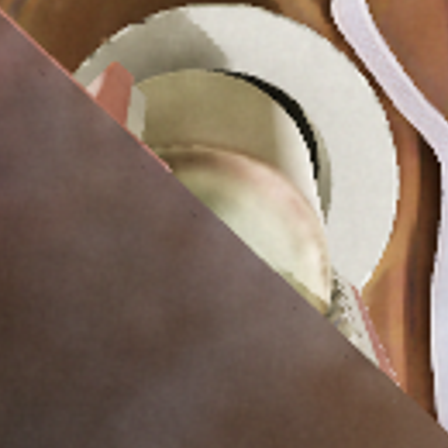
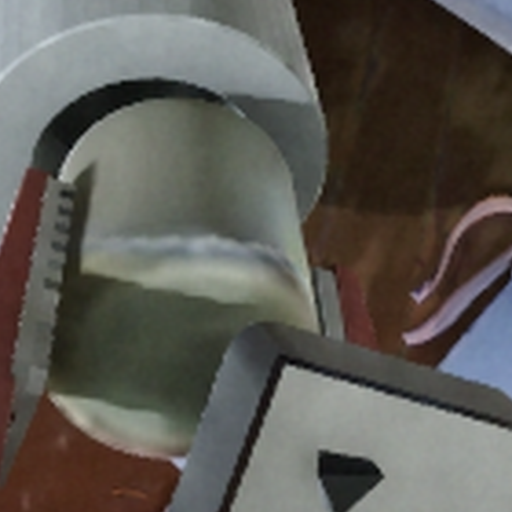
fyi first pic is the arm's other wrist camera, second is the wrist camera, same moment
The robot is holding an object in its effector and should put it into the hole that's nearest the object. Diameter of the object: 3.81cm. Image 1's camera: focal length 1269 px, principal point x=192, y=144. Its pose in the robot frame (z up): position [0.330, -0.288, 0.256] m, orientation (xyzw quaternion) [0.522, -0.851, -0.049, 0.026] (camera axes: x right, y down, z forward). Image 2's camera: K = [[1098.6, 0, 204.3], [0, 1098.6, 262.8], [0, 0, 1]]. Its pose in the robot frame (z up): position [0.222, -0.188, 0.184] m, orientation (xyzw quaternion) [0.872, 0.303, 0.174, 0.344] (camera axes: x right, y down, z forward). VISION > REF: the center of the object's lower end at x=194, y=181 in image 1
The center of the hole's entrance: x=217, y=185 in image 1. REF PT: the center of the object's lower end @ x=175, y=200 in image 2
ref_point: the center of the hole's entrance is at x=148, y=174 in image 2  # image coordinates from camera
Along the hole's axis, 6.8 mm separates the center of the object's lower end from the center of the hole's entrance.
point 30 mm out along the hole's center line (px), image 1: x=219, y=214
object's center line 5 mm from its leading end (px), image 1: x=194, y=191
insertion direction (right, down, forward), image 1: [0.01, -0.11, 0.99]
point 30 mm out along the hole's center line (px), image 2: x=159, y=306
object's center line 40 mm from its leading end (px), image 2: x=178, y=355
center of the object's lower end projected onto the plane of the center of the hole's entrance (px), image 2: x=172, y=173
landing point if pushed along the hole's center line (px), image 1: x=195, y=175
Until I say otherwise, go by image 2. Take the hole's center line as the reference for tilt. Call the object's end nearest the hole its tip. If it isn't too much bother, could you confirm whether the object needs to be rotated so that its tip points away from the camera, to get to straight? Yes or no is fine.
No
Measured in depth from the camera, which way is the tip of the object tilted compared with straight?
Away from the camera
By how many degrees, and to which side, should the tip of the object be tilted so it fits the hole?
3.0° to the left
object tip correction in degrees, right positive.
-3.0
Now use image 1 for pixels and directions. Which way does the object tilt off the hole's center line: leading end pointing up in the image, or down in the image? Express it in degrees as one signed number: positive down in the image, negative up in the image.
-11.3
